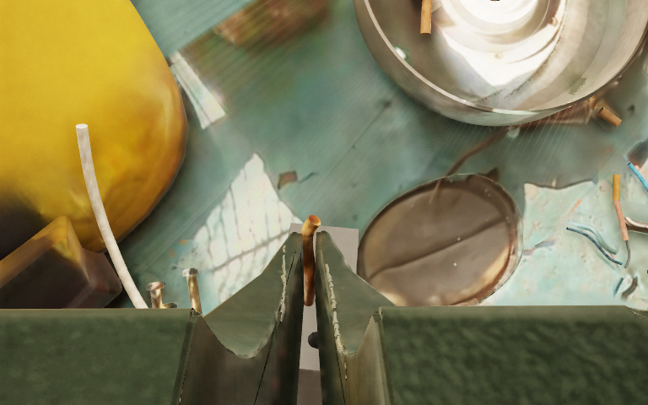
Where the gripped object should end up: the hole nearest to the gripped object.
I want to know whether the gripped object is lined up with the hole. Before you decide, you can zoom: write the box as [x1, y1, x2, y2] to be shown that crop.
[210, 235, 380, 405]
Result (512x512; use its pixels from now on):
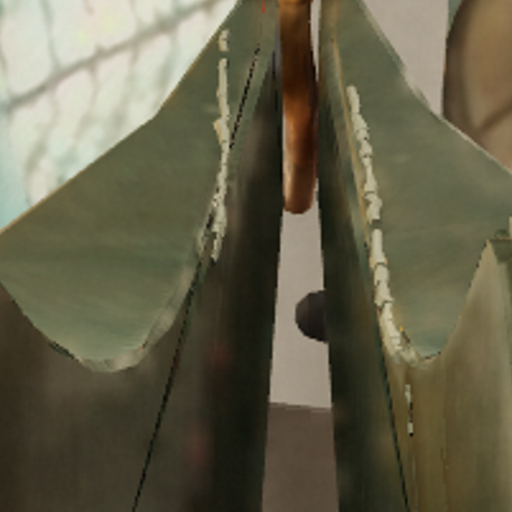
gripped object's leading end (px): [296, 201]
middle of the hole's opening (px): [329, 316]
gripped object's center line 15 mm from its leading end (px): [296, 97]
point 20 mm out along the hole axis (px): [335, 199]
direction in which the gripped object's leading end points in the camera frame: [-0.02, 0.76, 0.64]
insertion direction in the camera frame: [-0.04, 0.75, 0.66]
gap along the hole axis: 23.1 mm
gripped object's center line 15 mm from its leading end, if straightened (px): [299, 99]
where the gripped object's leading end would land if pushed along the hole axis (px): [291, 337]
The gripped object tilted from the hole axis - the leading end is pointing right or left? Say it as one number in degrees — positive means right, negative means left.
+1
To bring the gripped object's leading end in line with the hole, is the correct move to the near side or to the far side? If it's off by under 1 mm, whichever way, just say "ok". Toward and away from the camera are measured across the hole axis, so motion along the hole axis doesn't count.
far side
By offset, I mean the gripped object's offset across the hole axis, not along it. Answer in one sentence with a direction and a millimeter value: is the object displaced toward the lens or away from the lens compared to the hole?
It is displaced 3.0 mm toward the lens.
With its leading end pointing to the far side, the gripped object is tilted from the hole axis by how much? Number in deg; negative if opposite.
-1
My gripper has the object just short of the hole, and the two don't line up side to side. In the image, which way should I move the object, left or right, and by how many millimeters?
Right, 3.9 mm
